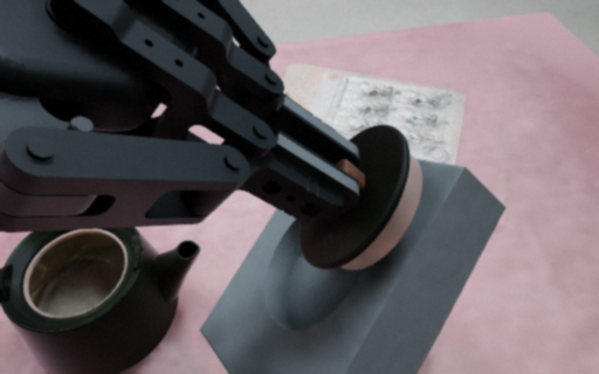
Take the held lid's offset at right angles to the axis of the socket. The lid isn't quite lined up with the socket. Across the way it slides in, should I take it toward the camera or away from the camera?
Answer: away
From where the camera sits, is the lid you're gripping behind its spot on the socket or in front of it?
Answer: In front
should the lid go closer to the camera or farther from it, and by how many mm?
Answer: farther from the camera, 24.2 mm
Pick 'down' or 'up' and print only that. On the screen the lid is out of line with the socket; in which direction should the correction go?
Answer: down
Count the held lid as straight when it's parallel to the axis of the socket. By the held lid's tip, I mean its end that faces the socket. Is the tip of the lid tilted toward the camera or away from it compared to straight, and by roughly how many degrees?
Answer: Toward the camera, 6°
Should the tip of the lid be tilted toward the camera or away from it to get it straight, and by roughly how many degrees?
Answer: Away from the camera, 6°
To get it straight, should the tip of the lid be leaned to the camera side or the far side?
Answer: Lean it 6° to the far side.
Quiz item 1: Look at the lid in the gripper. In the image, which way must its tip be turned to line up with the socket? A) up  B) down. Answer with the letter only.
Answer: B
